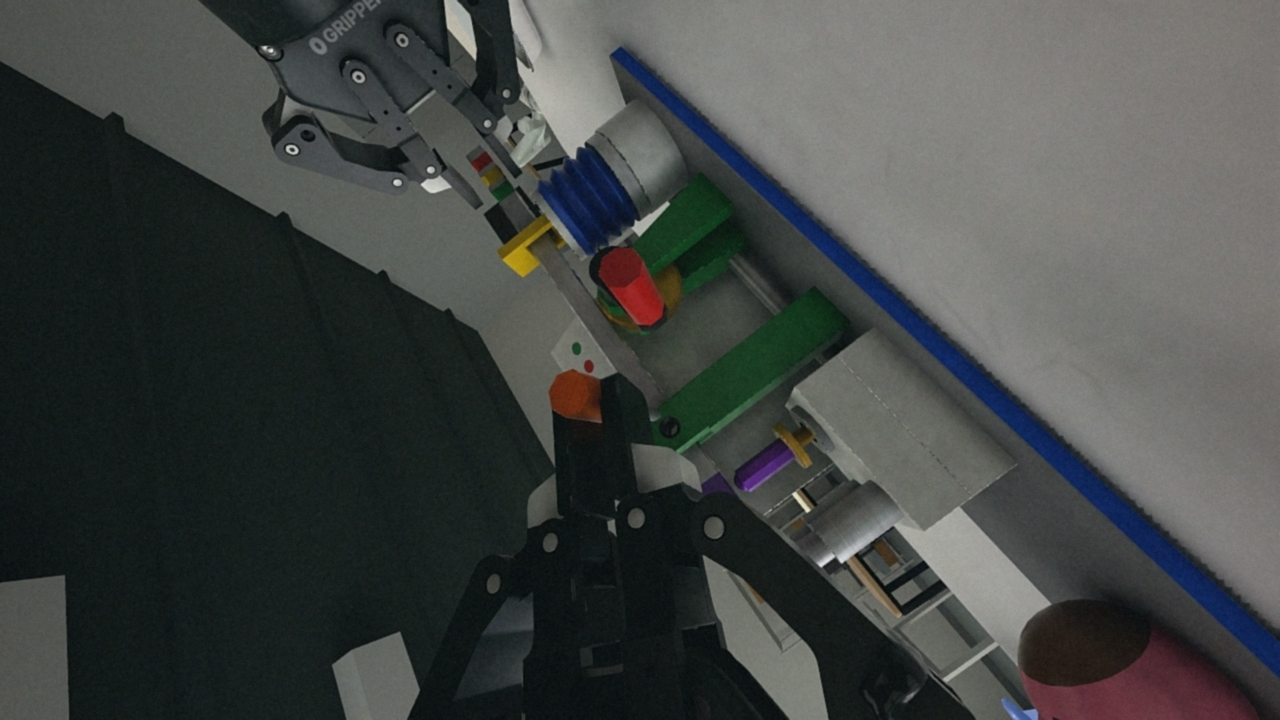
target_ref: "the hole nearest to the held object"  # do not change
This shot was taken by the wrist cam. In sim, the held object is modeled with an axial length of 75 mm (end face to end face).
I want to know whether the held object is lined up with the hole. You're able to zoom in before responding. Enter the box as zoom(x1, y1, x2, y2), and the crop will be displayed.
zoom(600, 370, 700, 470)
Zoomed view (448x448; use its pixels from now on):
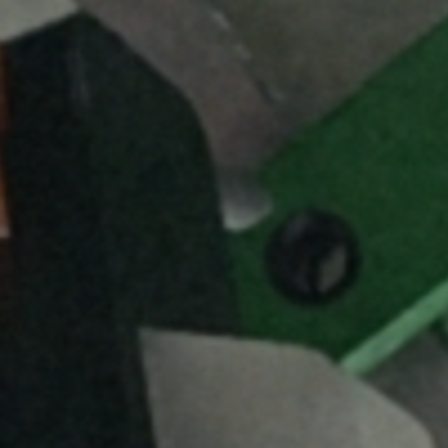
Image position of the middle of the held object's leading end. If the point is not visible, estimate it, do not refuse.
[258, 203]
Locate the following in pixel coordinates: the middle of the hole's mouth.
[312, 258]
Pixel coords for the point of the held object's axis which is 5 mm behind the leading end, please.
[241, 199]
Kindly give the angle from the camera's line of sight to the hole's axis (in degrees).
11
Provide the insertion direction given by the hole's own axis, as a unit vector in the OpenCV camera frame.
[0.24, 0.25, 0.94]
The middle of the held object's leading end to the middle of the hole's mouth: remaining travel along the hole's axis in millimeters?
Unclear when looking along the axis: roughly 12 to 34 mm. A look from the side would help.
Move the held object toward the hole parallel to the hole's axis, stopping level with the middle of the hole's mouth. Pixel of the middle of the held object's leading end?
[290, 223]
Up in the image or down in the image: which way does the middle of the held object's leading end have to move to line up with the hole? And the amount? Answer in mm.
4 mm down
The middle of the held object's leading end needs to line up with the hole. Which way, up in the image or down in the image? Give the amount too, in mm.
4 mm down
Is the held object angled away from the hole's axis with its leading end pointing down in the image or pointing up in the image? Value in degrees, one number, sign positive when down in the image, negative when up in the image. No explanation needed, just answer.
-2
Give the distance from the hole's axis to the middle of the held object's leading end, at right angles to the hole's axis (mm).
4
